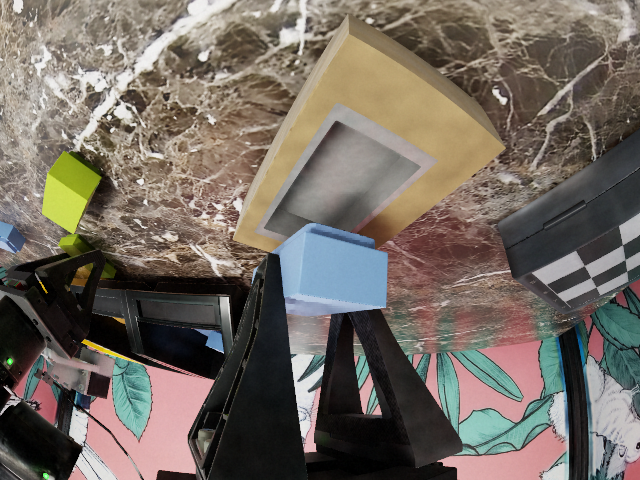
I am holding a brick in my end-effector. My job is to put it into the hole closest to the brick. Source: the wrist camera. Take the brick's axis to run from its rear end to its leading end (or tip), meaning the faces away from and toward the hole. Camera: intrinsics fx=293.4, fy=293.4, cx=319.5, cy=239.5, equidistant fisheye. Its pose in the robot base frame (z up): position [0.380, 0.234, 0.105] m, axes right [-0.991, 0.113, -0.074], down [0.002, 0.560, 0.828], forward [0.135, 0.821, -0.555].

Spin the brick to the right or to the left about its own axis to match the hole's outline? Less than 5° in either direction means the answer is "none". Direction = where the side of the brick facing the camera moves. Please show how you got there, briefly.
Across its leading end, its midline runs from [280, 244] to [337, 257]
Matched to the hole, that would run from [280, 244] to [337, 257]
So it's rolled about 0°
Answer: none

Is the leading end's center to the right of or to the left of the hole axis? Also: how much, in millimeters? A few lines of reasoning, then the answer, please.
Leading end at [310, 251], hole at [331, 200]
Gap along the axis ≈ 13.2 mm
Pushed straight in, it lands at [313, 225]
Its miss has a component of 16.2 px to the left
Scale that way ≈ 2.41 px/mm
Offset = 16.2 / 2.41 = 6.7 mm
Answer: 6.7 mm left

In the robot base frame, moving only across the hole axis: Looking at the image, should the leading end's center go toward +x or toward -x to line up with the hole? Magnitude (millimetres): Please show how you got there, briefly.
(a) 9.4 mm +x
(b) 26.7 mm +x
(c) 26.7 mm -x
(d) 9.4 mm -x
Move to the right ≈ 6.7 mm, along [-0.99, 0.16, 0.00]
Move away from the viewer ≈ -17.6 mm, along [0.16, 0.99, 0.00]
x: 6.7 × -0.99 + -17.6 × 0.16 = -9.4 mm
Answer: d

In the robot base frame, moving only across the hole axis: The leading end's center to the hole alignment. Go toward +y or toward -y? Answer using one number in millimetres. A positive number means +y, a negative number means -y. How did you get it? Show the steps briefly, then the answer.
Move to the right ≈ 6.7 mm, along [-0.99, 0.16, 0.00]
Move away from the viewer ≈ -17.6 mm, along [0.16, 0.99, 0.00]
y: 6.7 × 0.16 + -17.6 × 0.99 = -16.4 mm
Answer: -16.4

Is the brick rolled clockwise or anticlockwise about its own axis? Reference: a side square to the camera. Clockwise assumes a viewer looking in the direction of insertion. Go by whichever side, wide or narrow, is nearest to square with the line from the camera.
Clockwise

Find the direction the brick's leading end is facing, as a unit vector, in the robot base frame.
[-0.04, -0.23, -0.97]

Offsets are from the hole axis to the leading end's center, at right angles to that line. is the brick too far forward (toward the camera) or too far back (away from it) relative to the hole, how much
too far back, 17.6 mm

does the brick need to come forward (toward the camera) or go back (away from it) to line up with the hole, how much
forward, 17.6 mm

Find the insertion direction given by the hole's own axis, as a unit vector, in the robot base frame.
[0.00, 0.00, -1.00]

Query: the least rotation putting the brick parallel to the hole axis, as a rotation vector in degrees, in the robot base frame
[14, -3, 0]

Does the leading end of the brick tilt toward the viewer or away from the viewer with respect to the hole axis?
Toward

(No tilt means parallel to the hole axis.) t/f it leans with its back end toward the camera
false

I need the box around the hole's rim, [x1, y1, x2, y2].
[263, 119, 421, 251]

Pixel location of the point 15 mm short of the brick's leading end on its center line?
[306, 286]

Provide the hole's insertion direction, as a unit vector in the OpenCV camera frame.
[0.07, -0.83, 0.56]

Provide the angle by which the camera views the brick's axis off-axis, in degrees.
72

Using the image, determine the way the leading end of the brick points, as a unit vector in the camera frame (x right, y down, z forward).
[0.09, -0.94, 0.34]

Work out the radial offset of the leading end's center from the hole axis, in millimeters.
18.8
